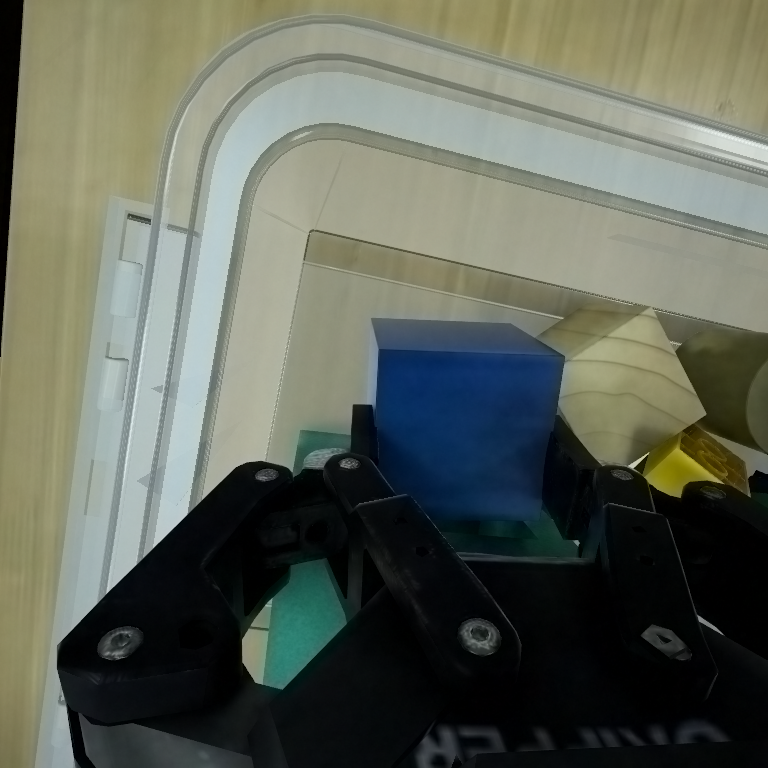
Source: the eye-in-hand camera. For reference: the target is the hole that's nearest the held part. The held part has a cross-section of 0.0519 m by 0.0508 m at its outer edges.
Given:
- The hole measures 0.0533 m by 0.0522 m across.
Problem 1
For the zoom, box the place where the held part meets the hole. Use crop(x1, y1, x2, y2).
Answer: crop(250, 250, 610, 610)
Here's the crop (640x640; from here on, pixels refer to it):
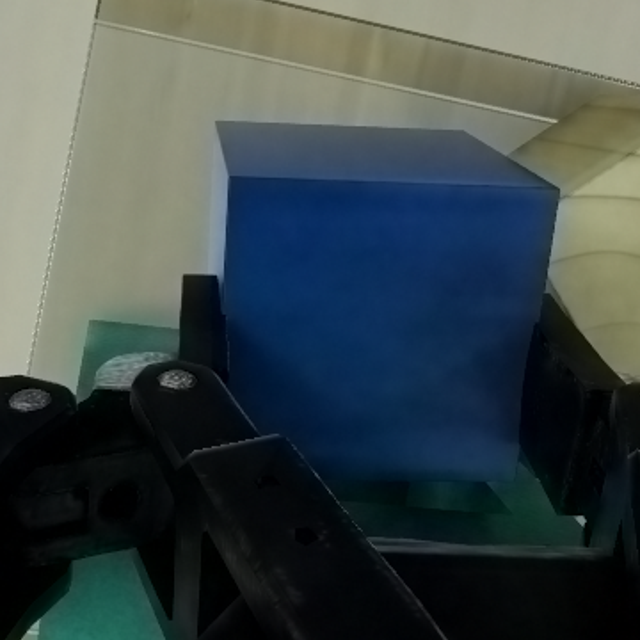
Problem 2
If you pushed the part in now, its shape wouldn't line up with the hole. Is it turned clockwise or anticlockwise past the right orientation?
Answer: It's turned clockwise past it.
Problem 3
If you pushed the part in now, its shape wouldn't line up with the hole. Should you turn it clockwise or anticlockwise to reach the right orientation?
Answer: Turn it anticlockwise.
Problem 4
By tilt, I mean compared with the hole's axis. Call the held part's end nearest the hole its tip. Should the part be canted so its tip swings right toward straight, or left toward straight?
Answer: Left
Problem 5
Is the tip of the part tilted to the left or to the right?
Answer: The tip is tilted to the right.
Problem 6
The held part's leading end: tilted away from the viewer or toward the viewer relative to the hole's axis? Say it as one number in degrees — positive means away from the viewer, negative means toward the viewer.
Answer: +7.8
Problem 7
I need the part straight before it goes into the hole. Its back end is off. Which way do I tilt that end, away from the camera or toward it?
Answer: Away from the camera.
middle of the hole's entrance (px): [333, 442]
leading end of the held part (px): [340, 411]
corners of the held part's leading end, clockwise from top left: [203, 355], [436, 360], [516, 483], [213, 480]
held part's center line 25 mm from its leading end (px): [352, 291]
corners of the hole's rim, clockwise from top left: [191, 384], [423, 407], [514, 515], [209, 489]
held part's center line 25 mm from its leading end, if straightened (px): [361, 287]
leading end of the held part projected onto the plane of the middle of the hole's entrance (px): [335, 443]
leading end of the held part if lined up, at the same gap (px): [338, 410]
